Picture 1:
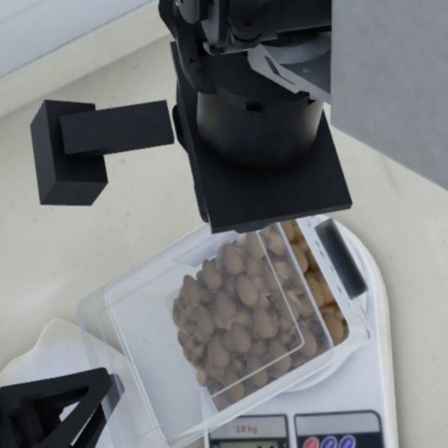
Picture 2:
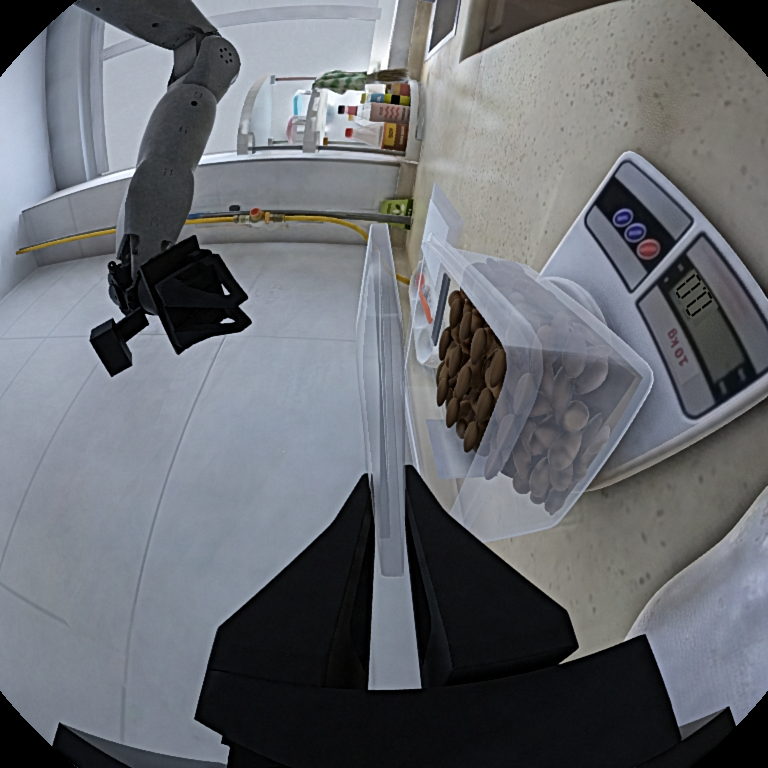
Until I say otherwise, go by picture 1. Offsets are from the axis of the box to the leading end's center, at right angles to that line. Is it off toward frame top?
No

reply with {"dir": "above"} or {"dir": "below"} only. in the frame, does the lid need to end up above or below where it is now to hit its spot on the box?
{"dir": "above"}

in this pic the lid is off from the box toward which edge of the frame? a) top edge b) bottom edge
b

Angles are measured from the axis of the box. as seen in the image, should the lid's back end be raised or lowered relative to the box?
it should be lowered.

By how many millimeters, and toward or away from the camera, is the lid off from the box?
5.7 mm away from the camera.

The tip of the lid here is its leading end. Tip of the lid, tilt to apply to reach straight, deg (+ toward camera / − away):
-2°

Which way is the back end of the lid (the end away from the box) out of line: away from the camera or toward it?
Away from the camera
